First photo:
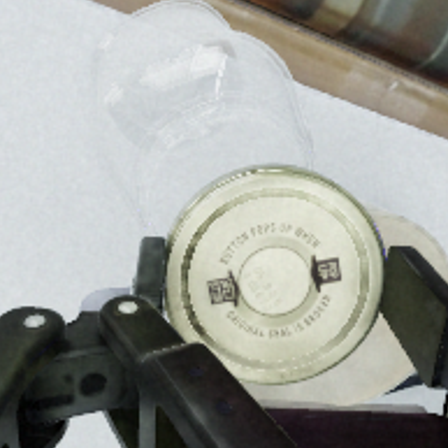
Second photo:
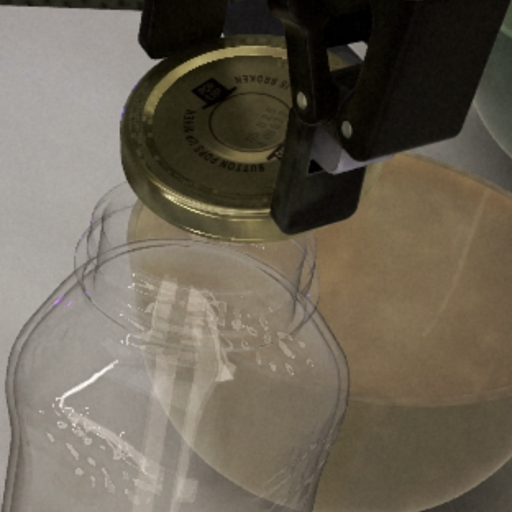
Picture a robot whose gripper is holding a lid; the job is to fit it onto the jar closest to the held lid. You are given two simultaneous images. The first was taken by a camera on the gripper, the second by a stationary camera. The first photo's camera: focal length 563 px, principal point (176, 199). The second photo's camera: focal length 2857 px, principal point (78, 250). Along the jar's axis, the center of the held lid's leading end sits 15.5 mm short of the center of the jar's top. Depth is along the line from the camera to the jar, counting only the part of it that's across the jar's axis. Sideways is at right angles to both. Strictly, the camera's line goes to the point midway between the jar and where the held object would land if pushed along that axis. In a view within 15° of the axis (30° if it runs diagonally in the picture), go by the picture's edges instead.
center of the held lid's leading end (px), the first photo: (269, 271)
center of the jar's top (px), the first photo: (231, 201)
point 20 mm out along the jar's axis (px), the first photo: (247, 231)
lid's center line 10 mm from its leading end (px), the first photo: (275, 281)
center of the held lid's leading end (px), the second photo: (252, 148)
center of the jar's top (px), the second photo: (205, 230)
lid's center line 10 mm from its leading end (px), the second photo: (251, 120)
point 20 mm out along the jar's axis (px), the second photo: (217, 163)
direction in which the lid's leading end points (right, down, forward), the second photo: [0.05, 0.68, 0.73]
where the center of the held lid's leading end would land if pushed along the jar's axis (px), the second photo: (242, 200)
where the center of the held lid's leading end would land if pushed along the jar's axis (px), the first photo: (256, 245)
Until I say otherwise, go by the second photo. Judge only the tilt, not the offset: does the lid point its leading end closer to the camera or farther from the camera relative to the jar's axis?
farther
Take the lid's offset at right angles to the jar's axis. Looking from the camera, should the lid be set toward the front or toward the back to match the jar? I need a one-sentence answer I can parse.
It should be set toward the front.
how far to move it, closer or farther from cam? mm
closer, 18 mm
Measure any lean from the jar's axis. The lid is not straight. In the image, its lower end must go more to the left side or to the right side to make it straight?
left
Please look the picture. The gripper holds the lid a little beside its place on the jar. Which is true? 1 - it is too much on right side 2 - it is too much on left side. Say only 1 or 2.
1
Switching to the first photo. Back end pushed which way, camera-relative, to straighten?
Away from the camera.
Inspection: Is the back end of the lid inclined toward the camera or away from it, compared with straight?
The back end is inclined 17° toward the camera.
